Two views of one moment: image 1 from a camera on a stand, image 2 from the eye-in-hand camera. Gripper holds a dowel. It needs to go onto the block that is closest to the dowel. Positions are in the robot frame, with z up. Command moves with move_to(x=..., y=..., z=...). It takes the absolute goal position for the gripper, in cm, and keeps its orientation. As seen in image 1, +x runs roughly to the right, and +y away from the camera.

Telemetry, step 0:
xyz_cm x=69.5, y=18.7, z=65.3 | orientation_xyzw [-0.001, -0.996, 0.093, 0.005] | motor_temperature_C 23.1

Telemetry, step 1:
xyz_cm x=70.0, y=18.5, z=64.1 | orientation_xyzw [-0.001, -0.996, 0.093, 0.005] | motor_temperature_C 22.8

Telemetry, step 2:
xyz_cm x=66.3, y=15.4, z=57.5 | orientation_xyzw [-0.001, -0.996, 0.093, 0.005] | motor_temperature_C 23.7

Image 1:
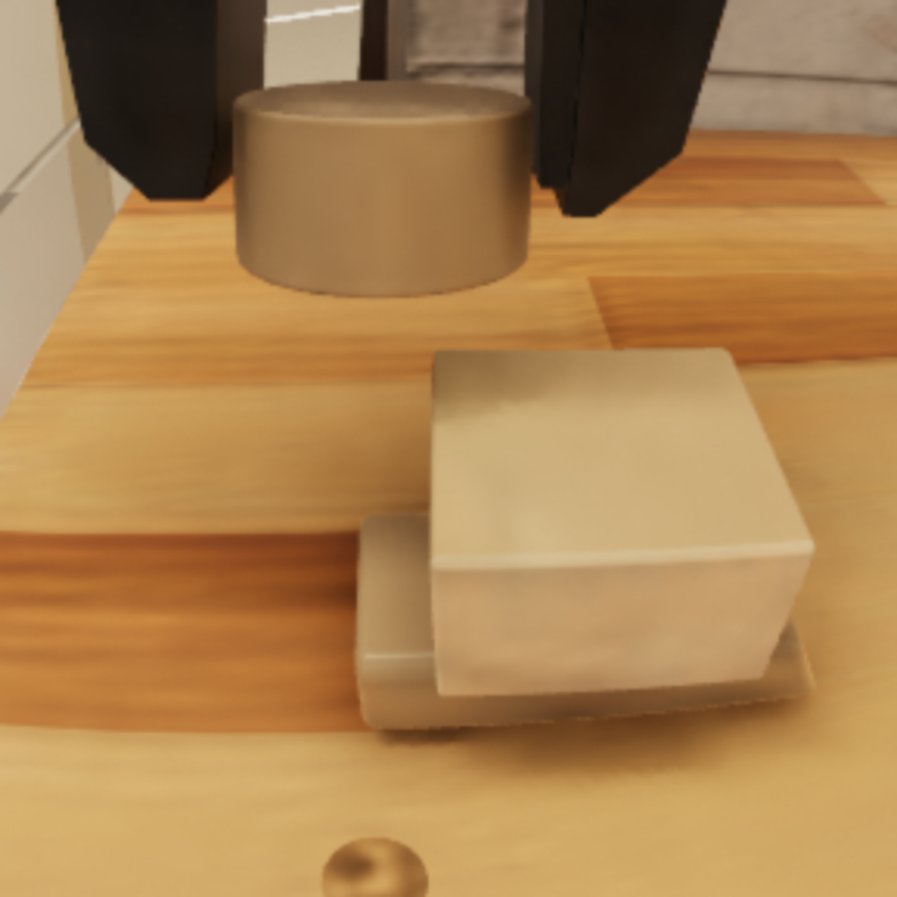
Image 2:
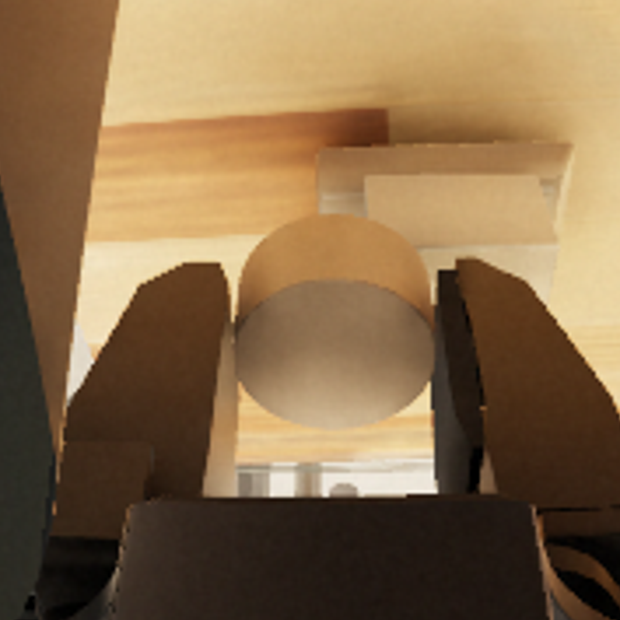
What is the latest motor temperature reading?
23.7 C
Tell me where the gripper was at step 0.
x=69.5, y=18.7, z=65.3
